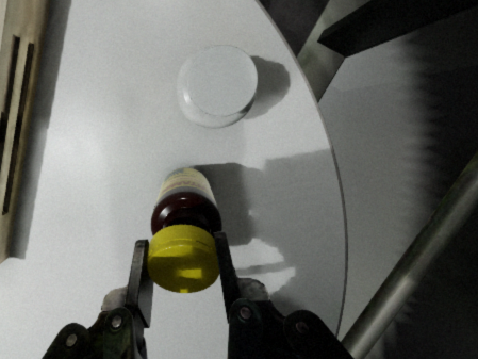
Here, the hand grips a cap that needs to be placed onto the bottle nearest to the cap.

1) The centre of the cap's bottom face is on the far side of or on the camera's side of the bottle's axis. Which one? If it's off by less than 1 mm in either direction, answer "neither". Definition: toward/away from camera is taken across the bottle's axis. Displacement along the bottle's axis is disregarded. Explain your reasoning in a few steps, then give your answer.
Leading end at (183, 249), bottle at (186, 241)
Gap along the axis ≈ 9.2 mm
Pushed straight on, it lands at (183, 241)
Its miss has a component of 0.6 px away from the camera
Scale that way ≈ 1.5 px/mm
Offset = 0.6 / 1.5 = 0.4 mm
So: neither
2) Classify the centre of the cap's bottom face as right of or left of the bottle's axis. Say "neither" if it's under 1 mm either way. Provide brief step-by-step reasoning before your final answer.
Leading end at (183, 249), bottle at (186, 241)
Gap along the axis ≈ 9.2 mm
Pushed straight on, it lands at (183, 241)
Its miss has a component of 3.2 px left
Scale that way ≈ 1.61 px/mm
Offset = 3.2 / 1.61 = 2.0 mm
So: Left
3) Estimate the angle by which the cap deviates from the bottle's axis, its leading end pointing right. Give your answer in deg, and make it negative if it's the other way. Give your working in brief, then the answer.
Leading end at (183, 249)
10 mm back along its center line: (183, 264)
If it were straight, that would be at (183, 259)
The difference has a component of 0.1 px right
At about 1.83 px/mm, that's 0.1 / 1.83 = 0.1 mm
Its rear end leans asin(0.1 / 10) = 1° that way, so its leading end points left
So: -1
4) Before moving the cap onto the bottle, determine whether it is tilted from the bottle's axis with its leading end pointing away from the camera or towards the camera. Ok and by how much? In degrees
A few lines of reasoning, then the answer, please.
If it were straight, the cap would be seen about 30° from end-on
It's seen about 49° from end-on
Its rear end leans 49 - 30 = 19° away from the camera, so its leading end points towards the camera
So: Towards, 19°
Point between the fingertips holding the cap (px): (182, 245)
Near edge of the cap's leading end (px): (182, 224)
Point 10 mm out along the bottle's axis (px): (186, 249)
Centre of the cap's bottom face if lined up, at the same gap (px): (186, 249)
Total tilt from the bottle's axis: 19°
